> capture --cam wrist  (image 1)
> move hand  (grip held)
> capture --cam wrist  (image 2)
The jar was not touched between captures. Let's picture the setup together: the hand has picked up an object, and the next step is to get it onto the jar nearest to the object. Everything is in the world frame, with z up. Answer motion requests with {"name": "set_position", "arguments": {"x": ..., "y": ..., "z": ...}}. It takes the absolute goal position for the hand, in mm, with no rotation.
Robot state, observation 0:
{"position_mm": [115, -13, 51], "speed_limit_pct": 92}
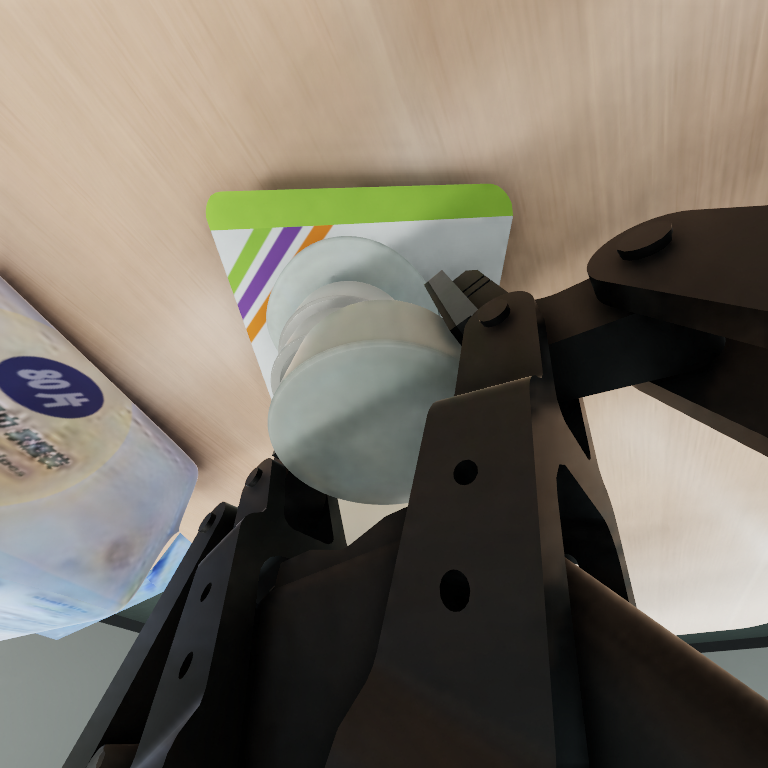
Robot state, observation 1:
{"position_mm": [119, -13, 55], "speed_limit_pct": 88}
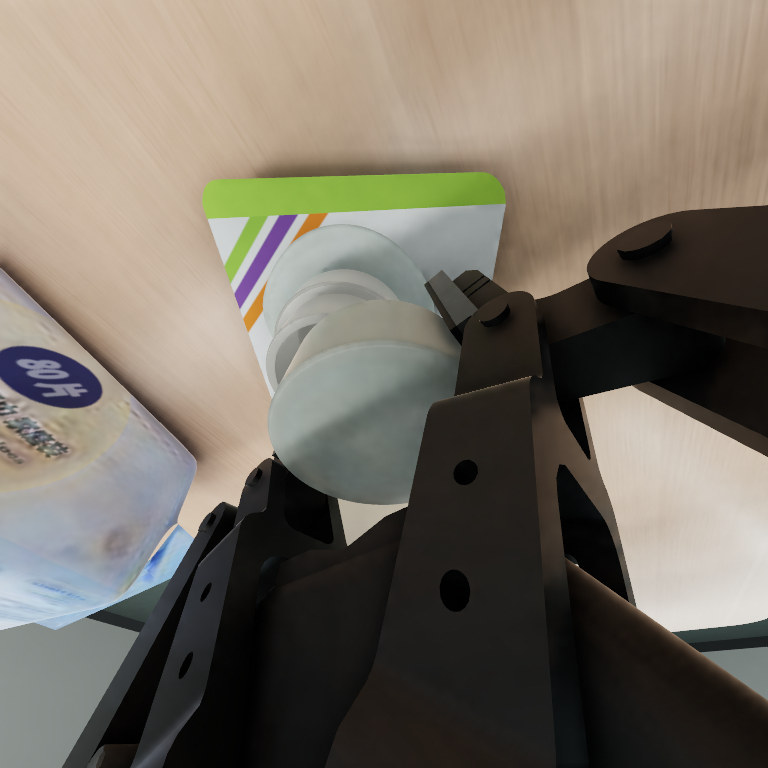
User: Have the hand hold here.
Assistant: {"name": "set_position", "arguments": {"x": 119, "y": -13, "z": 55}}
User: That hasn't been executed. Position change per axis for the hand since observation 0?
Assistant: [4, 0, 4]
